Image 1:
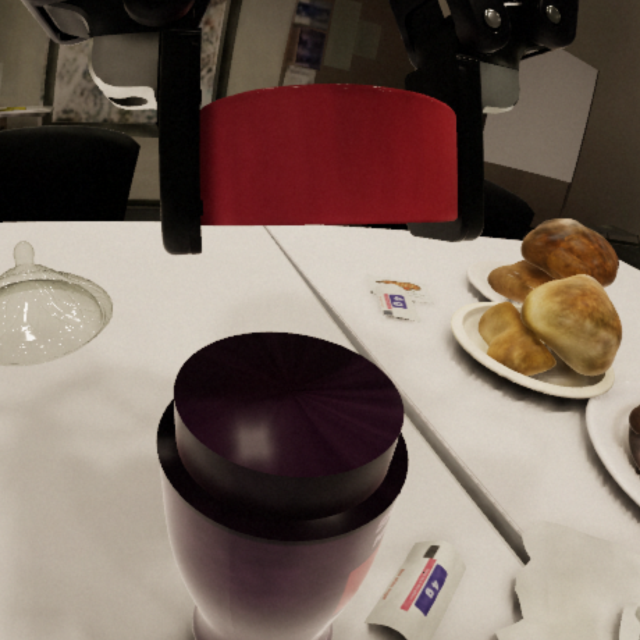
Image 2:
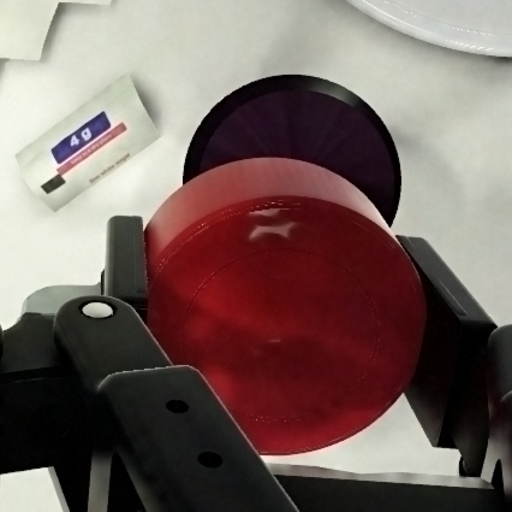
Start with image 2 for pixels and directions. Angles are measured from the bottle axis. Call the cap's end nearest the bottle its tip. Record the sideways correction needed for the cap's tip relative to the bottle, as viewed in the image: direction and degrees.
Right, 5°
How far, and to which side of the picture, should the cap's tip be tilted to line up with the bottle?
5° to the right
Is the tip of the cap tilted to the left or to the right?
The tip is tilted to the left.
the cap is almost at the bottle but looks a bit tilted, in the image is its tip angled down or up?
its tip is angled up.
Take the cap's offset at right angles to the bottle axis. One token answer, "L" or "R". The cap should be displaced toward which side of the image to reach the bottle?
R
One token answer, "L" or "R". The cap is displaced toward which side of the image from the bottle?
L
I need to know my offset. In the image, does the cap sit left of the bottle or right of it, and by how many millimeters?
Left of it, 8 mm
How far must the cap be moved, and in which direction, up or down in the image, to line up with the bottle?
16 mm up
